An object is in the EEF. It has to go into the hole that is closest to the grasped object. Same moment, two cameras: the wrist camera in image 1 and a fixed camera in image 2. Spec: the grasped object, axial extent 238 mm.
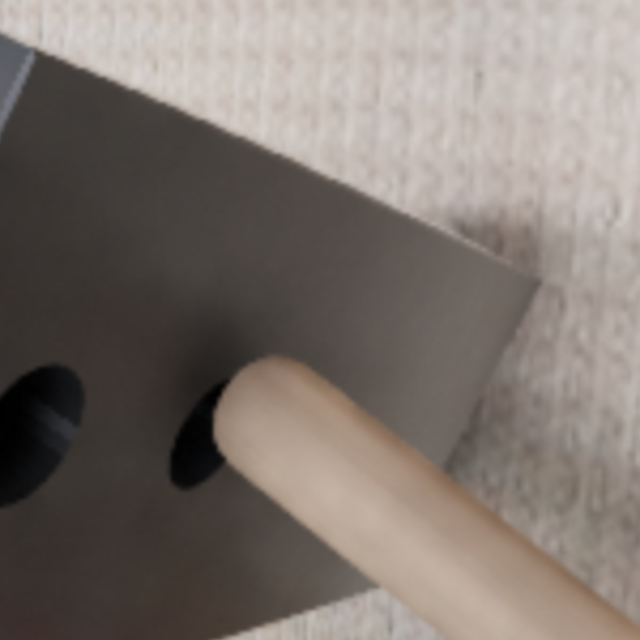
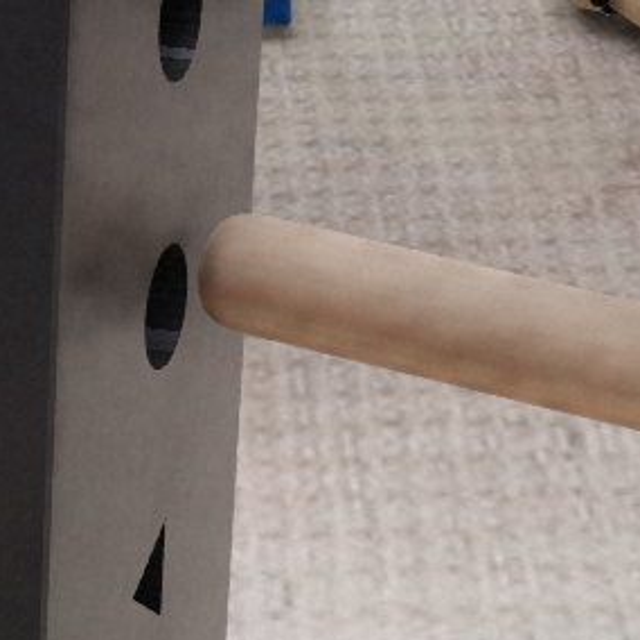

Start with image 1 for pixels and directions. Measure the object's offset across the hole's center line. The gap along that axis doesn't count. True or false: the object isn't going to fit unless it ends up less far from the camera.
False
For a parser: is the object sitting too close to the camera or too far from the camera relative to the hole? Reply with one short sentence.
It is too close to the camera.
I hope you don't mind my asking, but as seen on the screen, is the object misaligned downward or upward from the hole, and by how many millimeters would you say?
Upward, 6.3 mm
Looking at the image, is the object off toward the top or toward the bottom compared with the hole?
It's off toward the top of the image.
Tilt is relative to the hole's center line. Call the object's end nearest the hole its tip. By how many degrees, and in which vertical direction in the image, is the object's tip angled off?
5.0° up
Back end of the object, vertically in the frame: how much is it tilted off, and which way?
5.0°, down
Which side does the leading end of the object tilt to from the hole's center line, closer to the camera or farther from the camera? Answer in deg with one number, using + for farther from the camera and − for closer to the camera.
-4.8
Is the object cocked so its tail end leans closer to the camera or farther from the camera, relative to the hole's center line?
Farther
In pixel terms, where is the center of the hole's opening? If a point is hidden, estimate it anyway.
[211, 433]
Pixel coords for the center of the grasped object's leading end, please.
[239, 391]
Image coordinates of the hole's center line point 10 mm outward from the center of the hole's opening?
[271, 472]
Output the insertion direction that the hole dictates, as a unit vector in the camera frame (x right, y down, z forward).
[-0.83, -0.52, 0.22]
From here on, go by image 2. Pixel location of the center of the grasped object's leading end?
[210, 264]
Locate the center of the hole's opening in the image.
[166, 306]
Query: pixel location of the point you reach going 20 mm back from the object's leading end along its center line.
[356, 298]
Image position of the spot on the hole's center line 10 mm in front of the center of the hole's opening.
[242, 317]
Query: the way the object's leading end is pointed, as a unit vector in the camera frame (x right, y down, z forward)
[-0.91, -0.23, 0.35]
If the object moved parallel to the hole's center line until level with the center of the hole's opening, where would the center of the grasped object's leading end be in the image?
[187, 260]
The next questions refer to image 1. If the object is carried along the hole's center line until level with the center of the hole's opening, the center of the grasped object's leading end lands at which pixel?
[220, 379]
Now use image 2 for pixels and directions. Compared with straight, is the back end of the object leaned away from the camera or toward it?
Toward the camera
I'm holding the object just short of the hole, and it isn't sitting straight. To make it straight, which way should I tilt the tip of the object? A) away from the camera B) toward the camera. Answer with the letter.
B
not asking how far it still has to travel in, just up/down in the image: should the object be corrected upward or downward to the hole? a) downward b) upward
a
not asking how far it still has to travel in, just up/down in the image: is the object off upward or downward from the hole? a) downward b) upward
b
